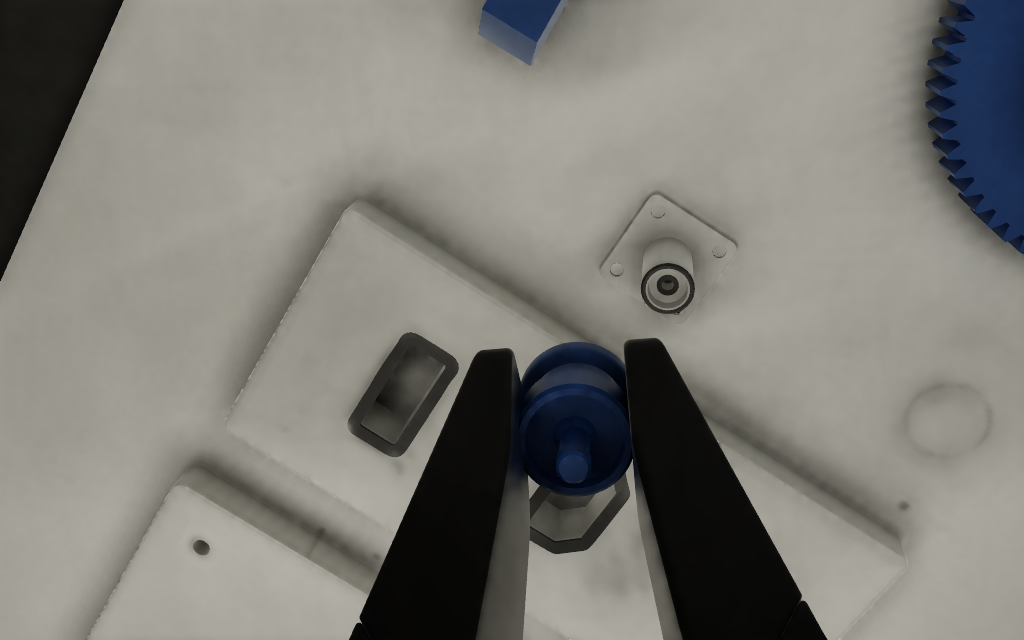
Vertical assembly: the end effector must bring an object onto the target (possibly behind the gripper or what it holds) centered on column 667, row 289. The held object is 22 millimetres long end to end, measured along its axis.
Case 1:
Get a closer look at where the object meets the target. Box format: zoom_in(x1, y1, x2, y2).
zoom_in(420, 160, 750, 490)
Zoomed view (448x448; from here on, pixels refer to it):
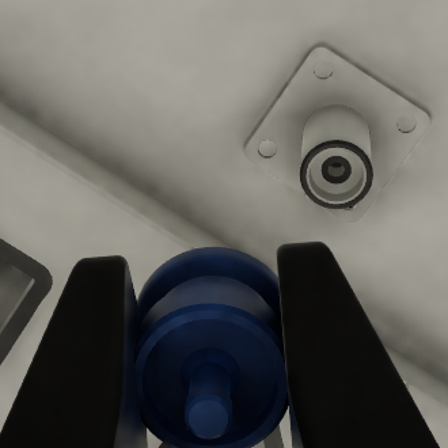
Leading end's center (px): (213, 320)
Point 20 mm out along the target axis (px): (336, 238)

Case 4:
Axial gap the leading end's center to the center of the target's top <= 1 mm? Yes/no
No
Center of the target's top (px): (336, 176)
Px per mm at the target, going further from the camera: 8.2

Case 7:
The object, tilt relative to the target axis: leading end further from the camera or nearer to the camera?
Further

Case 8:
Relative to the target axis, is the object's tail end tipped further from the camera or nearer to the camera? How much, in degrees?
Nearer, 5°

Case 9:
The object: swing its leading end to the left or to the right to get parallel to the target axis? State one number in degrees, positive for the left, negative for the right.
-3

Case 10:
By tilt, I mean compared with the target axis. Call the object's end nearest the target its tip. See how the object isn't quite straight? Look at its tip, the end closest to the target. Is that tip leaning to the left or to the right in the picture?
Left
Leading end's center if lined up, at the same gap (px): (337, 321)
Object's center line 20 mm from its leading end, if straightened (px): (193, 427)
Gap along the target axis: 40.5 mm

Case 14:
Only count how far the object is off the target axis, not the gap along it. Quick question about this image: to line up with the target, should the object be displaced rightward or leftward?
It should be displaced rightward.

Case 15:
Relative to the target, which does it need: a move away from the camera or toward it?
toward
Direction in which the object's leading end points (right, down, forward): [0.07, -0.26, 0.96]
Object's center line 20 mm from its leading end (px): (209, 407)
